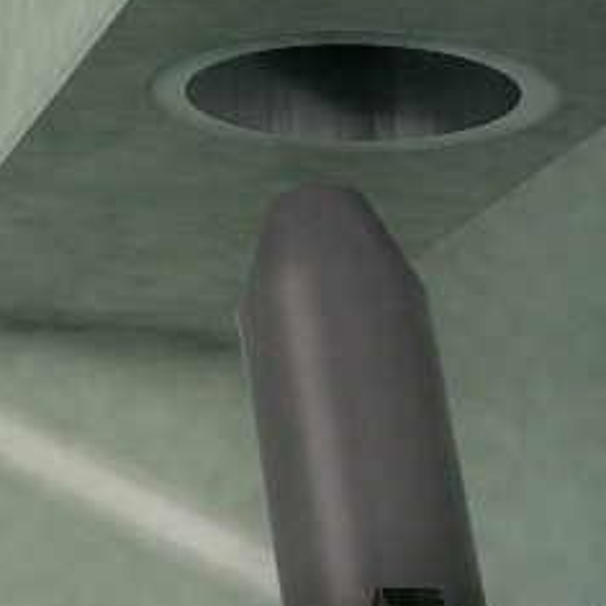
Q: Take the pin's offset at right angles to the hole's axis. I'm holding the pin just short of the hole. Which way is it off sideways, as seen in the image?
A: Left.
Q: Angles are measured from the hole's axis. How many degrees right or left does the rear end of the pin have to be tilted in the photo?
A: 9° left.
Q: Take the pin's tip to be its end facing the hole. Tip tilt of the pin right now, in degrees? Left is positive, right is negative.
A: +9°
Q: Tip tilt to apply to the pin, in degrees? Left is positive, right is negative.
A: -9°
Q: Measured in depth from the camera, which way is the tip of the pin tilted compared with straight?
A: Away from the camera
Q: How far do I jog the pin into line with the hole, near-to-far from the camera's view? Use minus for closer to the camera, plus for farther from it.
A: -4 mm
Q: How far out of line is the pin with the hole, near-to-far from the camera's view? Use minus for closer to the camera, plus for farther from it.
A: +4 mm
